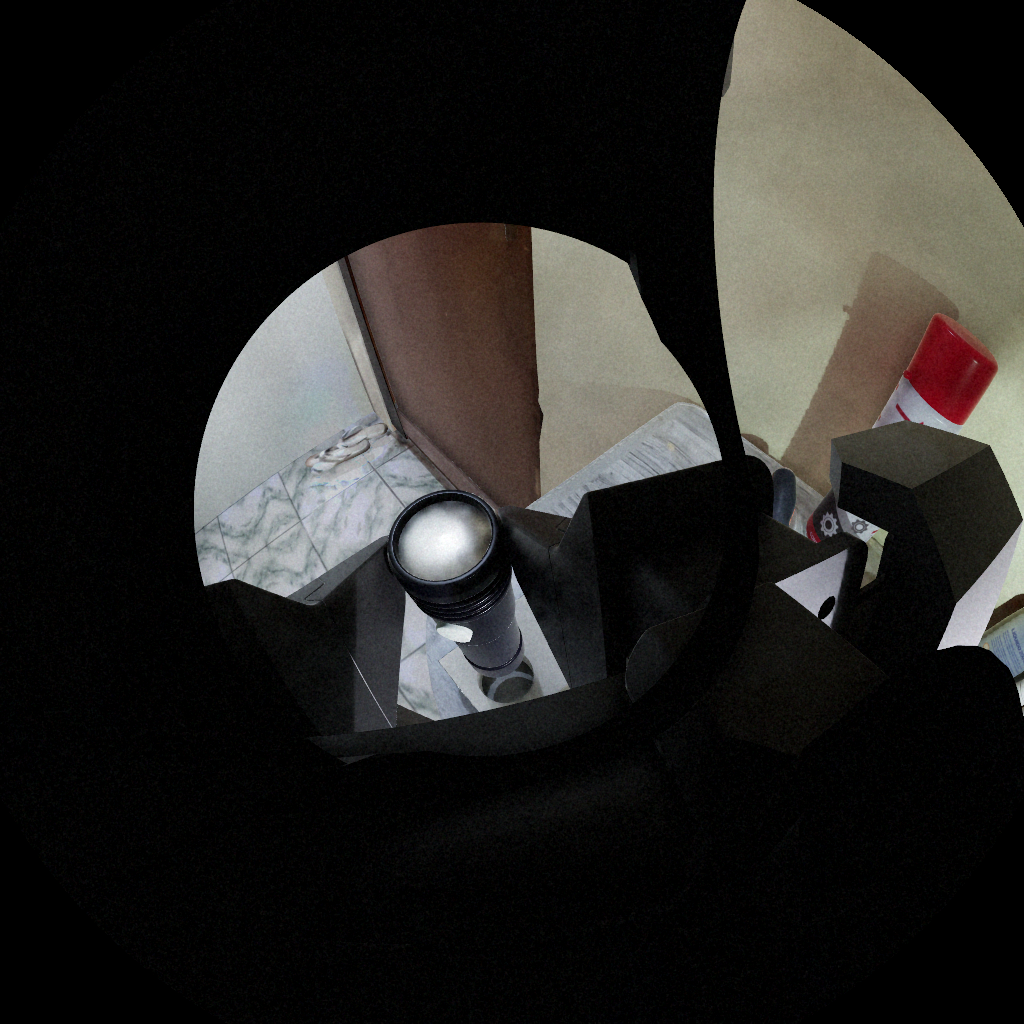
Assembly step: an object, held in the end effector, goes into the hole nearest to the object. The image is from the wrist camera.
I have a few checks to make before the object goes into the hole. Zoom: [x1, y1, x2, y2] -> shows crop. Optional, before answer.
[390, 550, 570, 730]
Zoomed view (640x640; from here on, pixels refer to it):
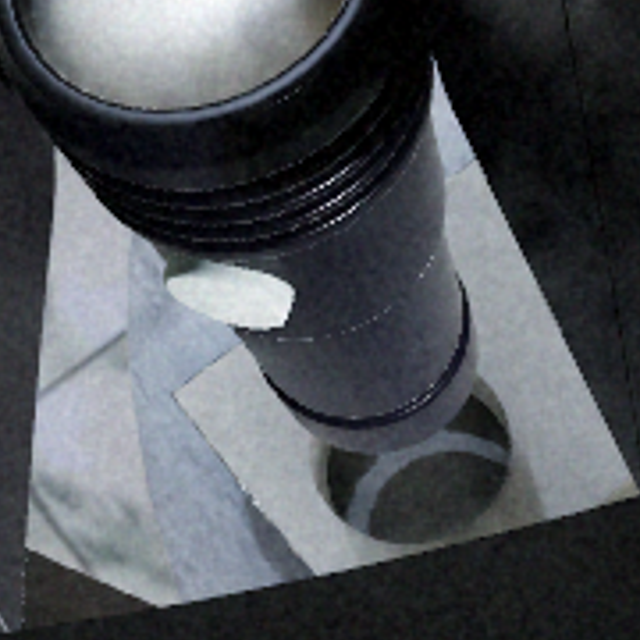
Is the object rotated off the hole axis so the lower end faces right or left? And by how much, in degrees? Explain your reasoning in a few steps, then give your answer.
Lower end at [376, 356]
50 mm back along its center line: [312, 224]
If it were straight, that would be at [319, 224]
The difference has a component of 7.0 px left
At about 9.6 px/mm, that's 7.0 / 9.6 = 0.7 mm
Its top leans asin(0.7 / 50) = 1° that way, so its lower end points right
So: right, 1 deg
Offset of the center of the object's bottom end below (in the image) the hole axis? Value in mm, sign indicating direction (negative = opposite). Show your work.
Lower end at [376, 356], hole at [409, 446]
Gap along the axis ≈ 20.6 mm
Pushed straight in, it lands at [392, 393]
Its miss has a component of 52.8 px up in the image
Scale that way ≈ 6.5 px/mm
Offset = 52.8 / 6.5 = 8.1 mm
So: -8.1
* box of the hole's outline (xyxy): [308, 350, 511, 544]
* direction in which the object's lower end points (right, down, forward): [0.09, 0.58, 0.81]
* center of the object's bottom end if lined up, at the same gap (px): [394, 413]
